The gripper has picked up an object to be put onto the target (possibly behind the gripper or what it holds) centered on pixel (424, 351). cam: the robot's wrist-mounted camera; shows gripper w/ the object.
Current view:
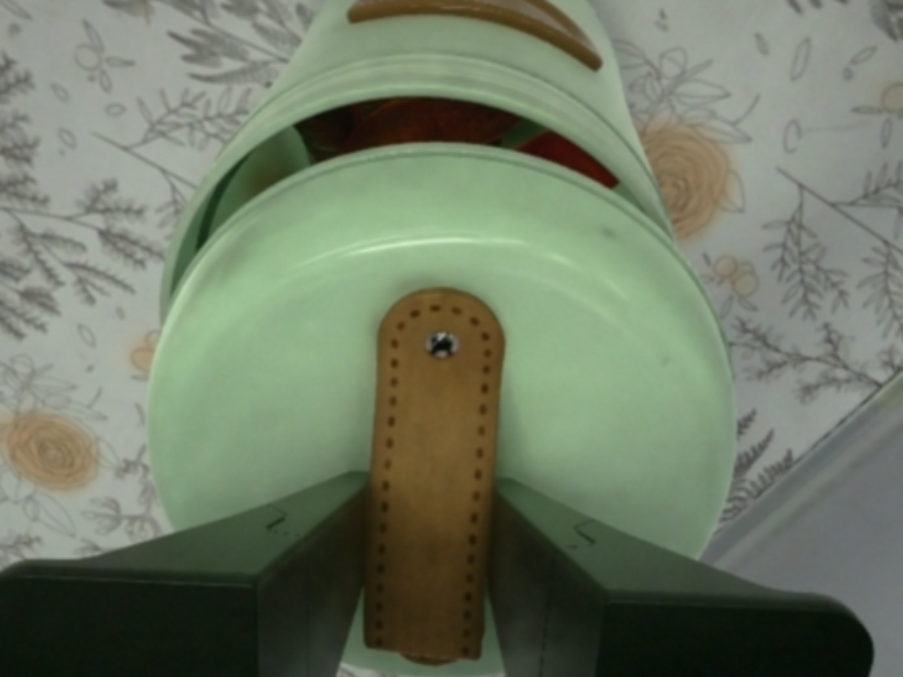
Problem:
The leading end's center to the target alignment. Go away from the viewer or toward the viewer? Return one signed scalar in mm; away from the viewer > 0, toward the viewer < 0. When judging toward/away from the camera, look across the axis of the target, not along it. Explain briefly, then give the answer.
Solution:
Leading end at (443, 416), target at (424, 351)
Gap along the axis ≈ 5.6 mm
Pushed straight on, it lands at (444, 400)
Its miss has a component of 46.5 px away from the viewer
Scale that way ≈ 4.25 px/mm
Offset = 46.5 / 4.25 = 10.9 mm
So: -10.9
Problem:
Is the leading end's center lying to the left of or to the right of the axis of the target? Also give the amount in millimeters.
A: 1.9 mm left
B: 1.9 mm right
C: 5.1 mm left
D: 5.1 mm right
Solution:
D
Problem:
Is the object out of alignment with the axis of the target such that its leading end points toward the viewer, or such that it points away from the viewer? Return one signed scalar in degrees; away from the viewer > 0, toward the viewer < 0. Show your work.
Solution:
Leading end at (443, 416)
30 mm back along its center line: (436, 515)
If it were straight, that would be at (434, 512)
The difference has a component of 2.9 px away from the viewer
At about 4.49 px/mm, that's 2.9 / 4.49 = 0.6 mm
Its tail end leans asin(0.6 / 30) = 1° that way, so its leading end points toward the viewer
So: -1
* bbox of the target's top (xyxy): [159, 85, 689, 551]
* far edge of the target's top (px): (403, 551)
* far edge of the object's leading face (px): (418, 614)
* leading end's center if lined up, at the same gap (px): (422, 366)
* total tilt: 1 degree
